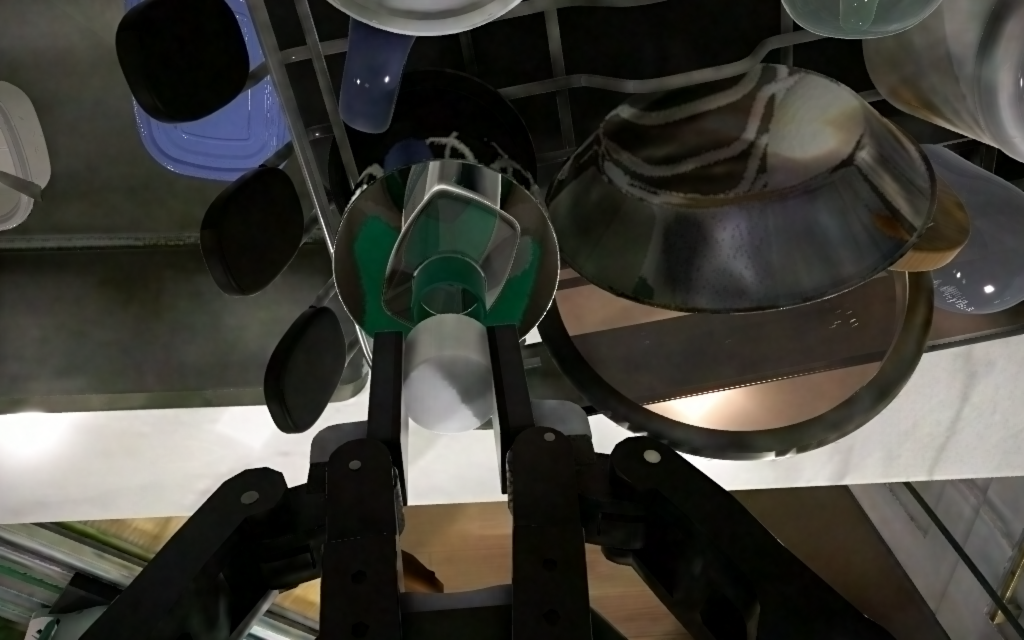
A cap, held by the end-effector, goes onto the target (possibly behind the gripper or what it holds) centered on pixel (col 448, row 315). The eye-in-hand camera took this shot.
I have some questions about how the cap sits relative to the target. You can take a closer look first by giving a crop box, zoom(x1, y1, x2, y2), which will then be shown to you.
zoom(340, 270, 520, 450)
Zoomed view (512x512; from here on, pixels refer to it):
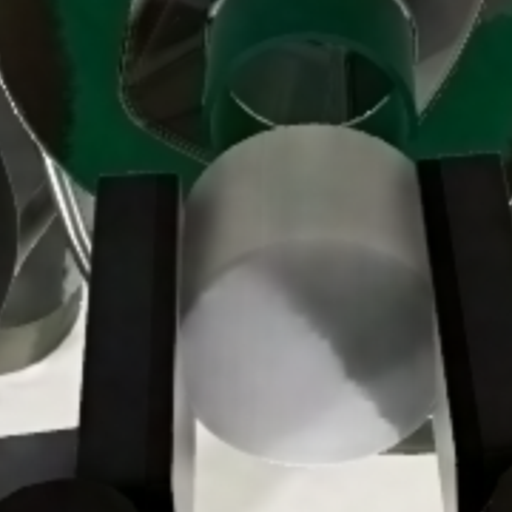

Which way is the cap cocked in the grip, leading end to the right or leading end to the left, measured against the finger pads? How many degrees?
Right, 1°

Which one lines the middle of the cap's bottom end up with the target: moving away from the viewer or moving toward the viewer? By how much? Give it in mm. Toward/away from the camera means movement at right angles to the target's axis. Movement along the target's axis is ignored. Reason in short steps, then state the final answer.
Leading end at [312, 237], target at [309, 129]
Gap along the axis ≈ 13.7 mm
Pushed straight on, it lands at [312, 159]
Its miss has a component of 30.3 px away from the viewer
Scale that way ≈ 9.32 px/mm
Offset = 30.3 / 9.32 = 3.3 mm
So: Toward, 3.3 mm

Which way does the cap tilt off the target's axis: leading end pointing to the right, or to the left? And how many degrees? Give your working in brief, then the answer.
Leading end at [312, 237]
10 mm back along its center line: [313, 302]
If it were straight, that would be at [312, 300]
The difference has a component of 0.6 px to the right
At about 11.94 px/mm, that's 0.6 / 11.94 = 0.1 mm
Its tail end leans asin(0.1 / 10) = 1° that way, so its leading end points to the left
So: Left, 1°

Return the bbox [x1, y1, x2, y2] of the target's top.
[200, 33, 418, 221]

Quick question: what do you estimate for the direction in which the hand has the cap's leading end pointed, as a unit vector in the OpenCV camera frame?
[-0.08, -0.51, 0.86]

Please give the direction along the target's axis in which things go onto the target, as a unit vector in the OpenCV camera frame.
[-0.07, -0.49, 0.87]

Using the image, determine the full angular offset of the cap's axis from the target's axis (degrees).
1°
